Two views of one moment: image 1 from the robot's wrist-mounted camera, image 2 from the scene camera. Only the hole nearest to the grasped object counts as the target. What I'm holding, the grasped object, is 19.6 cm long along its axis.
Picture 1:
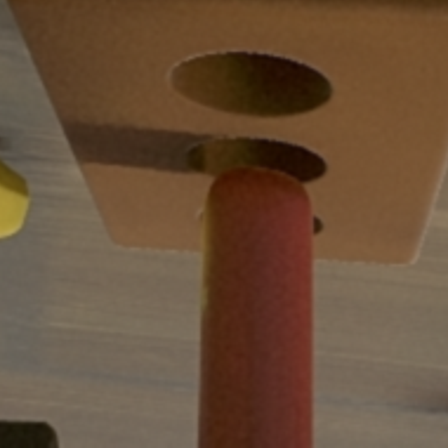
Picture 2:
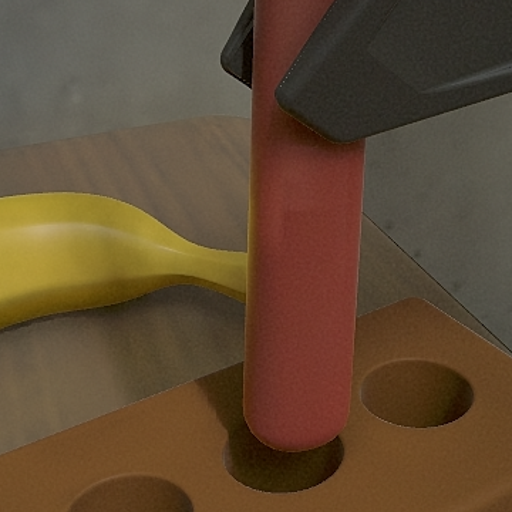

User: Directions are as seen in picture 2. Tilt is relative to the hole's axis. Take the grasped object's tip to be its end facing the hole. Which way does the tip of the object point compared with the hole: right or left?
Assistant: Left
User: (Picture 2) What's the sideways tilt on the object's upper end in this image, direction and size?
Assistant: Right, 2°
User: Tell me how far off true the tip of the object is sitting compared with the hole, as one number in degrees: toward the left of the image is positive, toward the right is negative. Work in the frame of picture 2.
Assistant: 2°
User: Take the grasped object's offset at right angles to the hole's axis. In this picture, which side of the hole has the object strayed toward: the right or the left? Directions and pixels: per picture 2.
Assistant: It has strayed toward the right.
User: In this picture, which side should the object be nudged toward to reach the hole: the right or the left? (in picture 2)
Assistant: It should be nudged toward the left.
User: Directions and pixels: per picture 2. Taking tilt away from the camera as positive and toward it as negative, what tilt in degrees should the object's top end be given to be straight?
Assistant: -3°
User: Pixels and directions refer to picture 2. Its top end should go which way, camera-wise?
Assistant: Toward the camera.
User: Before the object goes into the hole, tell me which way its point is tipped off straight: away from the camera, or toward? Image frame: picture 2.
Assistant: Toward
